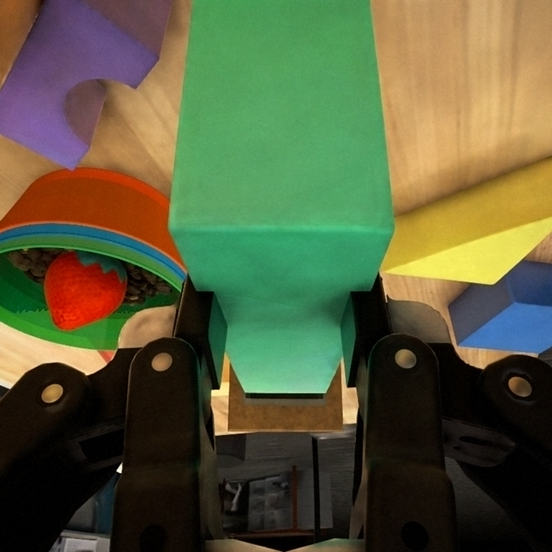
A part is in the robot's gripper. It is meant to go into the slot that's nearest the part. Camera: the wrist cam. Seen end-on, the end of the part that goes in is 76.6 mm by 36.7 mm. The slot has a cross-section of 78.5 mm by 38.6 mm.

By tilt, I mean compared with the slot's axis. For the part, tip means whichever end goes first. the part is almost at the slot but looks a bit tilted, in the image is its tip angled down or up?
its tip is angled down.
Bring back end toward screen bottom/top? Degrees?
Toward screen bottom, 7°
